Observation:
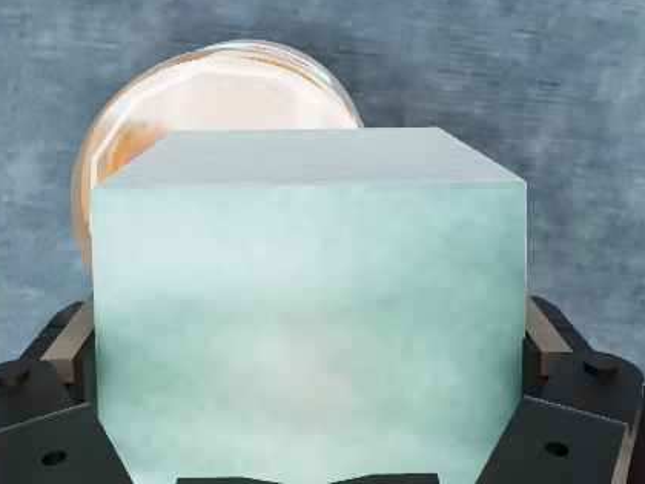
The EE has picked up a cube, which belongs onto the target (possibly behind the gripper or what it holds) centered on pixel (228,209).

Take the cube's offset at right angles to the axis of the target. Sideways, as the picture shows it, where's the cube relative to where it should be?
Too far right
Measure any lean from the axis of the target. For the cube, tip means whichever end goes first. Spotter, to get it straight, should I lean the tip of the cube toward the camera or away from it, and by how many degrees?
Toward the camera, 5°
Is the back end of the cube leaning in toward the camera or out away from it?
toward
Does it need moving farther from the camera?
No.
